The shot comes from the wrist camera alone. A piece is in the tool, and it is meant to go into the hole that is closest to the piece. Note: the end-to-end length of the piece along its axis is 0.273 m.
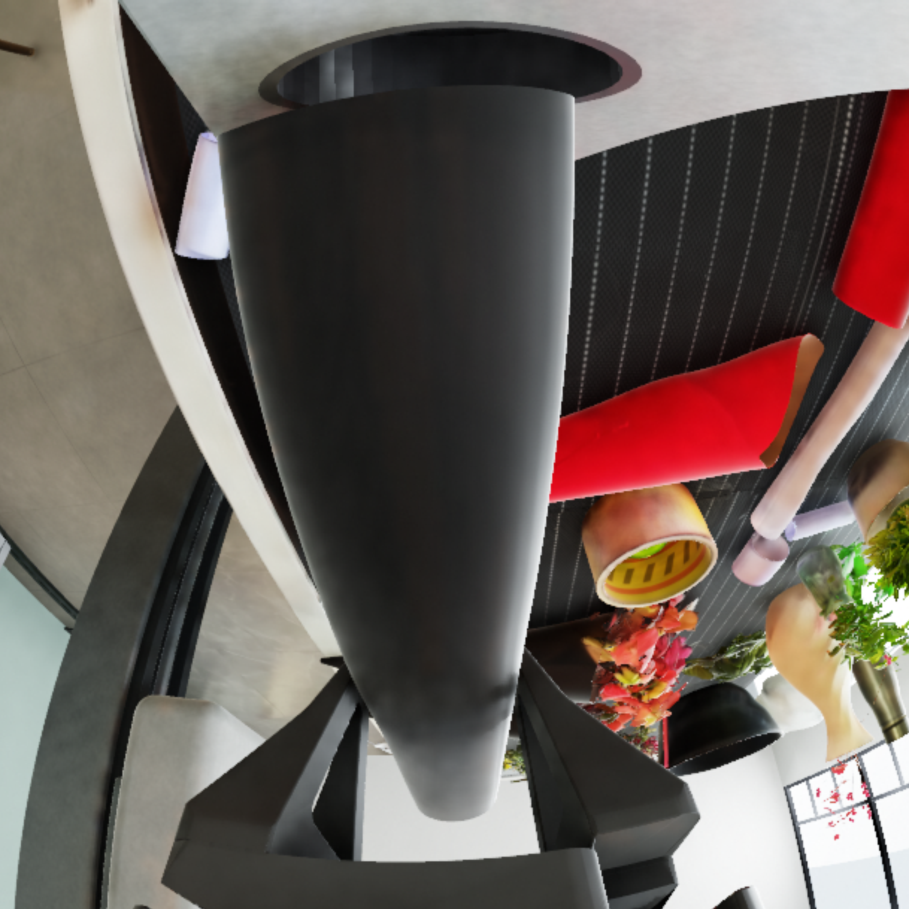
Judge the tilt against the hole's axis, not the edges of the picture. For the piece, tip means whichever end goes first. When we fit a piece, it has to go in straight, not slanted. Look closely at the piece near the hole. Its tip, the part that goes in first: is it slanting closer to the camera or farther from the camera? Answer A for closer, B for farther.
A

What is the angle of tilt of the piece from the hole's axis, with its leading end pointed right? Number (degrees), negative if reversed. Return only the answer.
0.5

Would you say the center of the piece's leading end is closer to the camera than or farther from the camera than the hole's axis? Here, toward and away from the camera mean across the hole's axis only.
Closer

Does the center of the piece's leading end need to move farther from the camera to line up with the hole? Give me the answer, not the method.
Yes
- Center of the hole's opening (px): x=448, y=75
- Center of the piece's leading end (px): x=391, y=98
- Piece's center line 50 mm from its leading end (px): x=413, y=432
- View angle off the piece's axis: 84.1 degrees
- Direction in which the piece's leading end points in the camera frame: [-0.01, -0.78, -0.63]
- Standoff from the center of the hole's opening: 5 mm
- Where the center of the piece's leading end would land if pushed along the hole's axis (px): x=390, y=65
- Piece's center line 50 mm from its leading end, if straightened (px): x=414, y=472
